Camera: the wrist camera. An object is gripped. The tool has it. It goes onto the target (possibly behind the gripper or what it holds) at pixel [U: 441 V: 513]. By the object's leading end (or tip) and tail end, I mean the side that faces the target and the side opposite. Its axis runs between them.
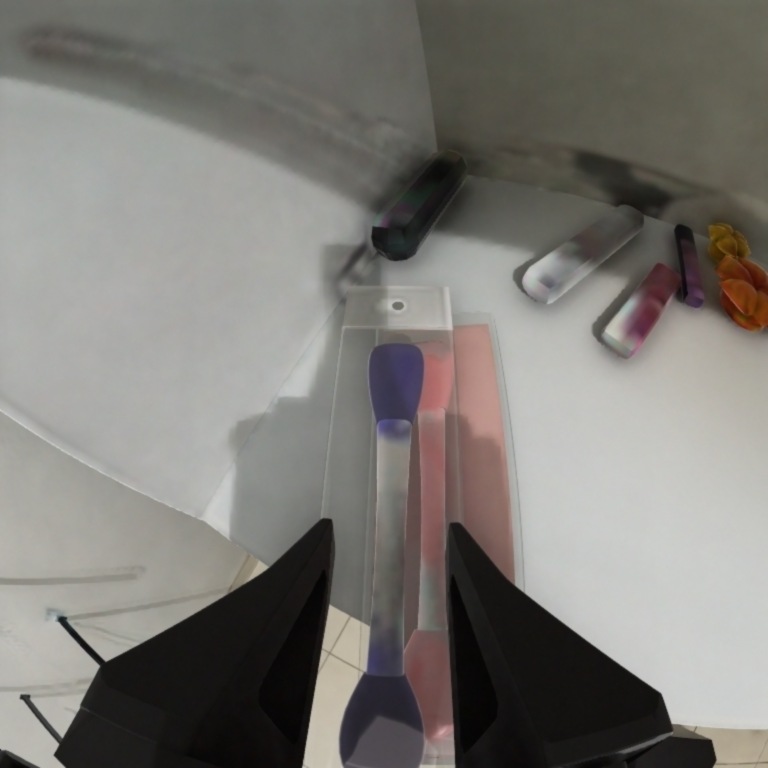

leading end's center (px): (392, 510)
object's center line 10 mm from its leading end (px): (391, 503)
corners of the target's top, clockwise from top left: (385, 343), (486, 335), (508, 724), (369, 723)
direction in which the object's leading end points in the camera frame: [0.04, 0.52, 0.85]
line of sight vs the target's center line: 12.2 degrees

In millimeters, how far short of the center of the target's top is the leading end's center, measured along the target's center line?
Can't tell exactly from nearly end-on: about 5 to 19 mm. A look from the side would settle it.
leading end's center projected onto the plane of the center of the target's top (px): (397, 518)
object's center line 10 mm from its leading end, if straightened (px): (386, 503)

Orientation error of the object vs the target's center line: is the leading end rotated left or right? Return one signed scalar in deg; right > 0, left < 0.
-8.2

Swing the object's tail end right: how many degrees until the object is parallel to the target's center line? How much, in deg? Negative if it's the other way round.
-8.2

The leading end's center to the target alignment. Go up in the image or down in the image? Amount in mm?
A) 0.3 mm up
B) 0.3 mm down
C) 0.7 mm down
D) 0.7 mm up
D

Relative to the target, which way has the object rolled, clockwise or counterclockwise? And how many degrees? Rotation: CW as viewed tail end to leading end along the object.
clockwise, 0.4 degrees
